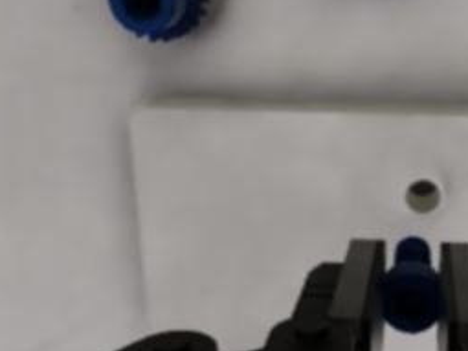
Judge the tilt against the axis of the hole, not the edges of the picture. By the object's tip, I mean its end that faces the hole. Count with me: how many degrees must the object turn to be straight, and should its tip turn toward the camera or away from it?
2 degrees, toward the camera.
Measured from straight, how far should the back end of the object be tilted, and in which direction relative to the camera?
2°, away from the camera
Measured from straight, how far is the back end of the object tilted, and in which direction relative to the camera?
2°, toward the camera
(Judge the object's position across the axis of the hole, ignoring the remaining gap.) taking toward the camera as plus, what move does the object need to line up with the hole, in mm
+1.8 mm
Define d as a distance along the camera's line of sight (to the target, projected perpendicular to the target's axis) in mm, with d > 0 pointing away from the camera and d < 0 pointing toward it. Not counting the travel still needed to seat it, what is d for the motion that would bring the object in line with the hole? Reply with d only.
-1.8
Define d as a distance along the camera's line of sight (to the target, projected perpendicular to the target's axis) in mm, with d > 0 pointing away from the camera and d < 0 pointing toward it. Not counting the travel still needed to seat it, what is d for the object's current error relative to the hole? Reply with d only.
1.8
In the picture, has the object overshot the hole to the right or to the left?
It has overshot to the left.
